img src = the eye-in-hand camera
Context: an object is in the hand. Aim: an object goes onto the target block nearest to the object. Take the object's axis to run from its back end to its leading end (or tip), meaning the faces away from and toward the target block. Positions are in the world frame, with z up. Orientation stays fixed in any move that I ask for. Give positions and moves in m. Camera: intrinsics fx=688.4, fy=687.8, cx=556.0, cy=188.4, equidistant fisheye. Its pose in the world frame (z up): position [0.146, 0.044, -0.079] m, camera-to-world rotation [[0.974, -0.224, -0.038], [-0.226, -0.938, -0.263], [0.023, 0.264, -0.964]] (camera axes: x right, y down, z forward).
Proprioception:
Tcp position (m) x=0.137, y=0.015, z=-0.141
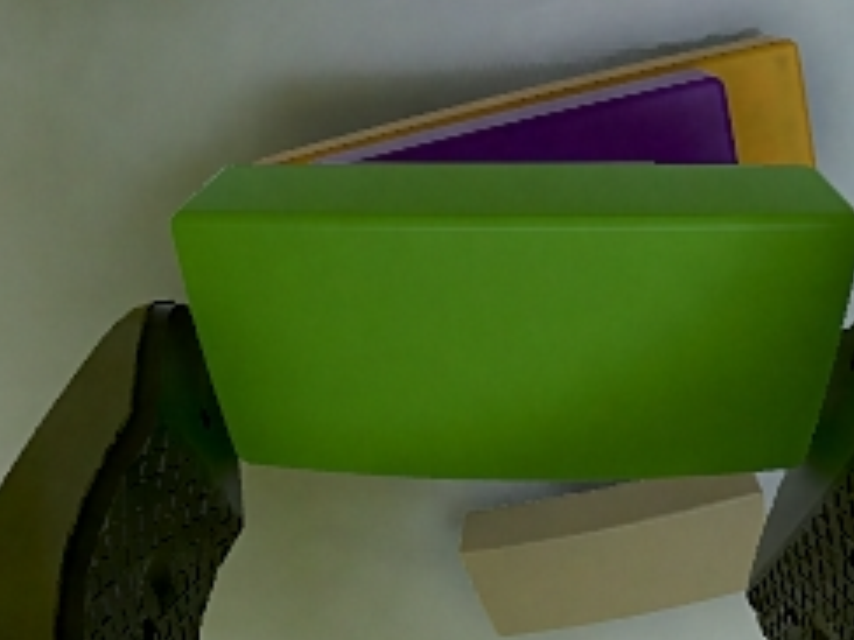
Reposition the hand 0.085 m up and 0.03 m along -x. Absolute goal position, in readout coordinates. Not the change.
x=0.107, y=0.015, z=-0.056

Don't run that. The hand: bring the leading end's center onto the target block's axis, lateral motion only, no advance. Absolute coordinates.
x=0.137, y=0.015, z=-0.141
